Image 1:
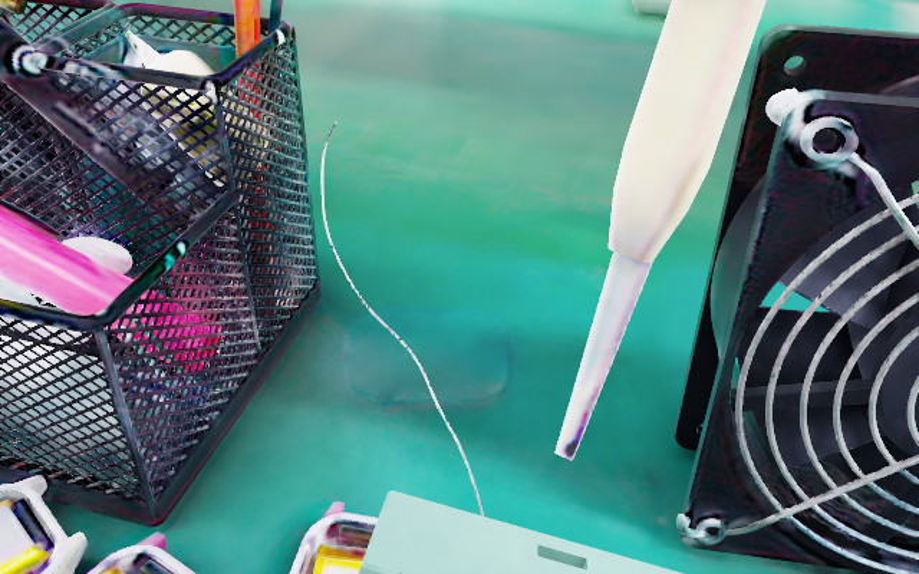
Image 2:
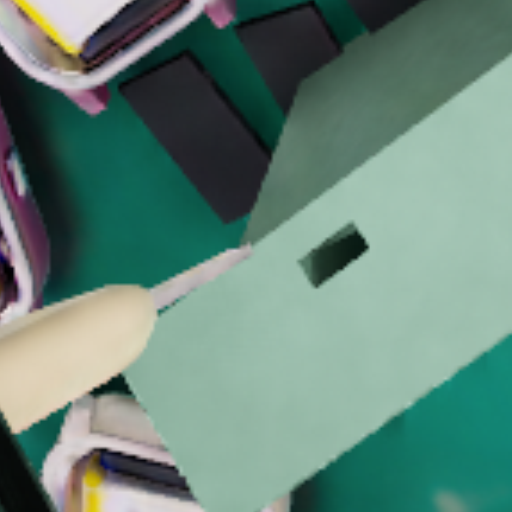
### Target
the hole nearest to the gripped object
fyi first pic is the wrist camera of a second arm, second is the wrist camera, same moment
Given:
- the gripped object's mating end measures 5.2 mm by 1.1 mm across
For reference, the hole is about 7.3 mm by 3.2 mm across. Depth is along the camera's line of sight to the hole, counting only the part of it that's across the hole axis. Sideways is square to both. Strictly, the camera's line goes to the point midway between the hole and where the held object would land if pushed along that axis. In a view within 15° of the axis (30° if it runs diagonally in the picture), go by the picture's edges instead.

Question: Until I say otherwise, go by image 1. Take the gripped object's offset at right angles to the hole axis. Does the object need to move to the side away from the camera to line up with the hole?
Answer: No
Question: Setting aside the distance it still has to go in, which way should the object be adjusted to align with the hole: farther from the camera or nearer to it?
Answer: Nearer
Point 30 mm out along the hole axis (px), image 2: x=233, y=306
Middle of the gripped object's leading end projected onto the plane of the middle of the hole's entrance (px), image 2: x=282, y=234
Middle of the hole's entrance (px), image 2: x=333, y=255
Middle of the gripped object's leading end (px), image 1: x=563, y=456
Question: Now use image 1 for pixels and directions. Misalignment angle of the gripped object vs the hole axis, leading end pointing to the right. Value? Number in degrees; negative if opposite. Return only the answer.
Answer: -1
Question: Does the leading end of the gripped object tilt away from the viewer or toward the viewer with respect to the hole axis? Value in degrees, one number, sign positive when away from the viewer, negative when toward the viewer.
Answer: +1
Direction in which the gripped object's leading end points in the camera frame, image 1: [-0.27, 0.93, 0.26]
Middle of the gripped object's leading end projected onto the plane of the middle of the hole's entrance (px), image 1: x=538, y=534
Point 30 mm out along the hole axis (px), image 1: x=626, y=362
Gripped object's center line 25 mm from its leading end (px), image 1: x=619, y=294
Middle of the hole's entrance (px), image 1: x=562, y=557
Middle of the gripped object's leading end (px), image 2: x=239, y=253
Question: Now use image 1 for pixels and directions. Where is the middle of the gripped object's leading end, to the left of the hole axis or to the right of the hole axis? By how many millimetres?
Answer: 4 mm left
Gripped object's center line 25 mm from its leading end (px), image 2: x=149, y=301
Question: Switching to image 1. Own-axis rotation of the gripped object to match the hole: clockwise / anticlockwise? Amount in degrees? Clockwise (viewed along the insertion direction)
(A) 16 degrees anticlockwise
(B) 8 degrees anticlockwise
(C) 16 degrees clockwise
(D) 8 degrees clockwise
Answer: A
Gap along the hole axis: 13 mm
